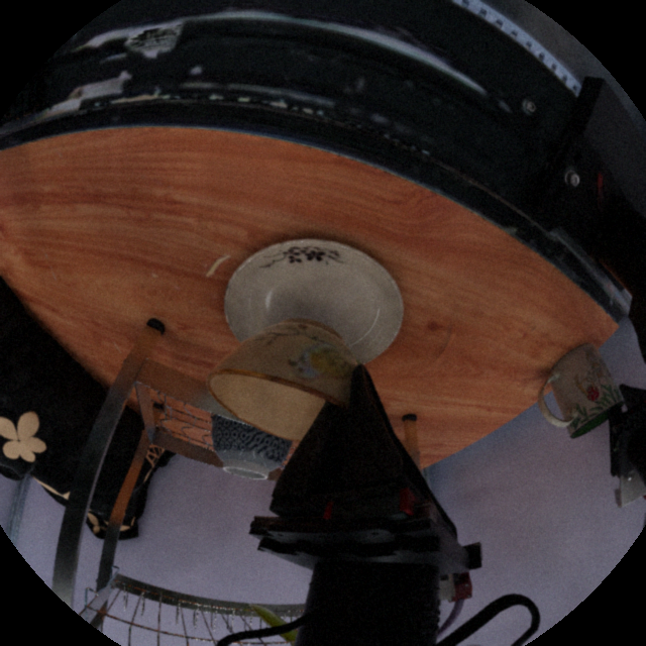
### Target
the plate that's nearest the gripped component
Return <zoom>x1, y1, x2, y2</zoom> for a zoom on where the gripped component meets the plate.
<zoom>120, 210, 470, 560</zoom>
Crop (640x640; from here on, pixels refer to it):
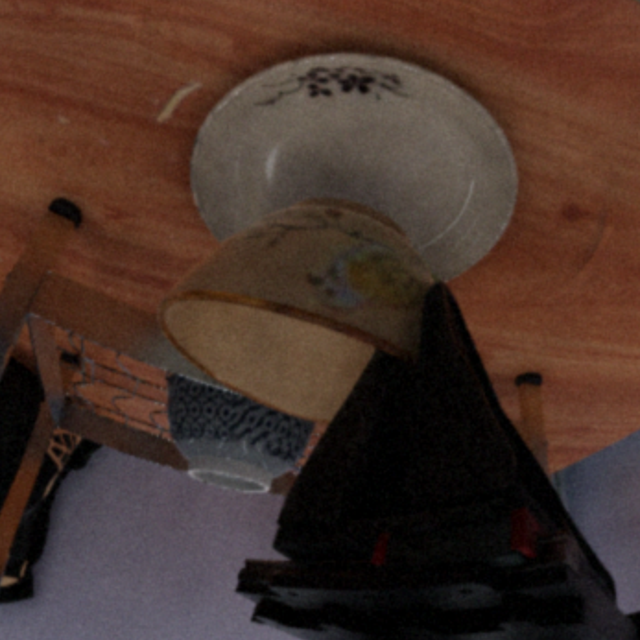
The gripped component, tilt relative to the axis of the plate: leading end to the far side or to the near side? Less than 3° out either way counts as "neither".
near side
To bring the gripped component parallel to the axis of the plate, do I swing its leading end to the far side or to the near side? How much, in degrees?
5° to the far side
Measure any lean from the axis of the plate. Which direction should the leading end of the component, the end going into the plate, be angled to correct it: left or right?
left
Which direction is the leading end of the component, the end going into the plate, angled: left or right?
right
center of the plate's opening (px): [353, 205]
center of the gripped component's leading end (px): [346, 244]
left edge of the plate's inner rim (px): [202, 189]
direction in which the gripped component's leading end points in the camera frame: [0.23, -0.73, 0.64]
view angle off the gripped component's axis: 55°
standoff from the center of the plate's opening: 23.6 mm
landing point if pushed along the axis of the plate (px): [350, 205]
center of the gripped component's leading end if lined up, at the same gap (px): [350, 244]
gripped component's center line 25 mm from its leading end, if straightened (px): [340, 292]
